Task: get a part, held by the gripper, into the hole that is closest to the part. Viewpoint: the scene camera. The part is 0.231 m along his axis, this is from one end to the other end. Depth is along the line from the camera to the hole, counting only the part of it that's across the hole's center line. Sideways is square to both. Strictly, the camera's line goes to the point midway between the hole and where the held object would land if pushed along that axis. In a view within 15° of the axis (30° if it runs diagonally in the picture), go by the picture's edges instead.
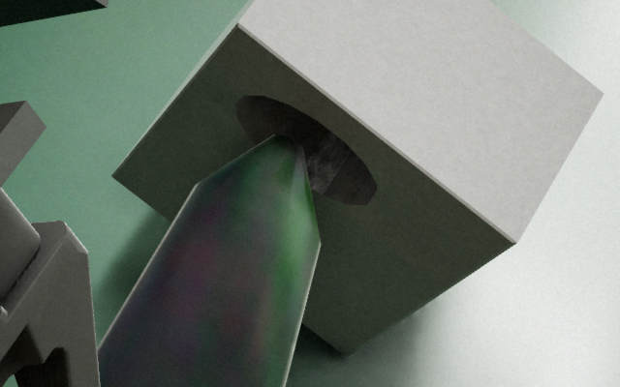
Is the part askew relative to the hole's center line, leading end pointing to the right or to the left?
left
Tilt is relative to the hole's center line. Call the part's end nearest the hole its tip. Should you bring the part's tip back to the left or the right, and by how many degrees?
The right, 11°
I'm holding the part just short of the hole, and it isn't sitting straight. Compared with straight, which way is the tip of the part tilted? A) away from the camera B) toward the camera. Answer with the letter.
B
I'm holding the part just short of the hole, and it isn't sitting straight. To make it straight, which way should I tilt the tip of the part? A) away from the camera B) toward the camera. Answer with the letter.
A
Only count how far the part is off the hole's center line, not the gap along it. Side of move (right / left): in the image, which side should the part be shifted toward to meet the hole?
Right
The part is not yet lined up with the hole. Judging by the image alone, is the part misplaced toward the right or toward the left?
Toward the left
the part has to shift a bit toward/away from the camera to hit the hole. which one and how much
away, 0.9 mm
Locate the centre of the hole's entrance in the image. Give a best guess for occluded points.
[306, 151]
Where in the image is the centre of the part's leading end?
[288, 143]
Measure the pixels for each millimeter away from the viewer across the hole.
2.3
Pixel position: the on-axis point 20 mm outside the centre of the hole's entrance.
[263, 213]
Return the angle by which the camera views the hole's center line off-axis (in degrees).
58
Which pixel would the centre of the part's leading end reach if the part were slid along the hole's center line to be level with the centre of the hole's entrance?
[291, 138]
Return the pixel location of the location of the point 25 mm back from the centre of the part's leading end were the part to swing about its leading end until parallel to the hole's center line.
[233, 221]
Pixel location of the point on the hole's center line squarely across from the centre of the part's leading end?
[302, 156]
